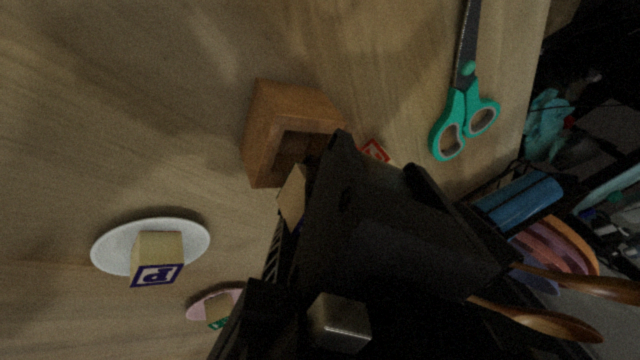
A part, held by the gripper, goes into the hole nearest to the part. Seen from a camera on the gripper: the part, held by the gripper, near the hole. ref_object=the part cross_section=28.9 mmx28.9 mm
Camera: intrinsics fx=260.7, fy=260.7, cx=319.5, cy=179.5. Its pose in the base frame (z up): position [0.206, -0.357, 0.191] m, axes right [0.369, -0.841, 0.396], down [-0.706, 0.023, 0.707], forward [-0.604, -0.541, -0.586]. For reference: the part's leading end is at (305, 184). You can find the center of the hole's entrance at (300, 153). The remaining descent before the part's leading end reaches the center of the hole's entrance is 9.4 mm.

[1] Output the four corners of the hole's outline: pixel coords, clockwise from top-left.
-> (284, 129), (331, 134), (313, 171), (270, 171)

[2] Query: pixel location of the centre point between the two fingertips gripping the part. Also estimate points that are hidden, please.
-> (311, 191)

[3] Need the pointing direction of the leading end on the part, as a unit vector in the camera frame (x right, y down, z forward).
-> [-0.38, -0.63, 0.68]

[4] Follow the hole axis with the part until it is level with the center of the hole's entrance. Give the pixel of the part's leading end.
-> (299, 174)

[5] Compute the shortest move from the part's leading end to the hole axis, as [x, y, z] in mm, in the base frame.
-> [17.3, 5.7, 0.0]

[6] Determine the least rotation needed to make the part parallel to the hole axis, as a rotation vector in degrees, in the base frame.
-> [4, -6, 0]

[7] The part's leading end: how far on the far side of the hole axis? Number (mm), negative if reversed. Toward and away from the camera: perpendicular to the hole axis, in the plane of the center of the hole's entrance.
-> 17.0

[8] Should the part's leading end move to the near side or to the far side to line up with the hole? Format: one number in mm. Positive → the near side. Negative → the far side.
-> 17.0

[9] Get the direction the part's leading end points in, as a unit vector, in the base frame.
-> [-0.11, -0.06, -0.99]

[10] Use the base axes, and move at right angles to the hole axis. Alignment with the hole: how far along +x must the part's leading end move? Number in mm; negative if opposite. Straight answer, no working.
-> 17.3

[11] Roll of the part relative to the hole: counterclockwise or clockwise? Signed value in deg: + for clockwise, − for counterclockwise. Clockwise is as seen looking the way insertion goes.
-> 10

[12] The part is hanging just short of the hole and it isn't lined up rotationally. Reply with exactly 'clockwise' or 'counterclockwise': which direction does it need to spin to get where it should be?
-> counterclockwise

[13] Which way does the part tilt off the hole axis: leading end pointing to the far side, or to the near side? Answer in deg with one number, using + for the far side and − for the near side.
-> 7

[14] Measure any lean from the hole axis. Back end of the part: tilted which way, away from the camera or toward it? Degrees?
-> Toward the camera, 7°

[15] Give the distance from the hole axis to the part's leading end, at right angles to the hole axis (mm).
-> 18.2 mm

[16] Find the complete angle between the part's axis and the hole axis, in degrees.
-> 7°
